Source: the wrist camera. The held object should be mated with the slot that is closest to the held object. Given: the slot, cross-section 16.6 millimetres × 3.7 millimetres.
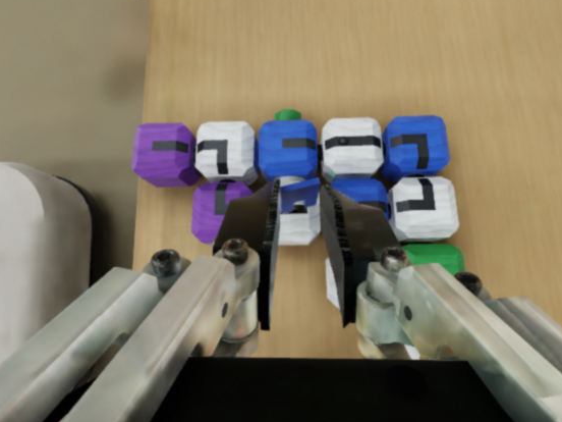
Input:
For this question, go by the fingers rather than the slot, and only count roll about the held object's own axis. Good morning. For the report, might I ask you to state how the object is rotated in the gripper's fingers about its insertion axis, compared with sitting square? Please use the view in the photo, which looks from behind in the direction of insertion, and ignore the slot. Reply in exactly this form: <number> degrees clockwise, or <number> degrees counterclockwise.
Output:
18 degrees counterclockwise

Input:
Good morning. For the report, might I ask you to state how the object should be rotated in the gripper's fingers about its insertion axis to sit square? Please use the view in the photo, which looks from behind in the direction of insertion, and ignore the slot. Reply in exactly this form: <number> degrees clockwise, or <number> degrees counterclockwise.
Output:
18 degrees clockwise

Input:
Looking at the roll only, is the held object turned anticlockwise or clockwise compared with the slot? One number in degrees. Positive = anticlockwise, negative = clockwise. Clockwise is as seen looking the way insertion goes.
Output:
16

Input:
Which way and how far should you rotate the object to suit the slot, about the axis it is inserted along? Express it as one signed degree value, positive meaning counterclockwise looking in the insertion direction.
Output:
-16°

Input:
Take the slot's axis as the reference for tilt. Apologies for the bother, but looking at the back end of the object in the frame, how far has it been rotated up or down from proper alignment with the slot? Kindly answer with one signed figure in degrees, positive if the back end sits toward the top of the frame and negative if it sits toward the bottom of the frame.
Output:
+13°

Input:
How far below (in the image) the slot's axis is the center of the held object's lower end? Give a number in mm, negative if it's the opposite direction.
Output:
0.6

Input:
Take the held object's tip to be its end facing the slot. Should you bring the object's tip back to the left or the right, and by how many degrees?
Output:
The right, 3°

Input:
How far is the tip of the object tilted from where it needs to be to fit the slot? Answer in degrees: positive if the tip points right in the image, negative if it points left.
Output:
-3°
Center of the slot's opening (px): [288, 208]
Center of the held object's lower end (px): [297, 208]
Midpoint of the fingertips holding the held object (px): [298, 191]
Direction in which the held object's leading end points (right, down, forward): [-0.02, 0.44, 0.90]
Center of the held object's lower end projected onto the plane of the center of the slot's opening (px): [298, 210]
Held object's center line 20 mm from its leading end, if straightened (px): [297, 198]
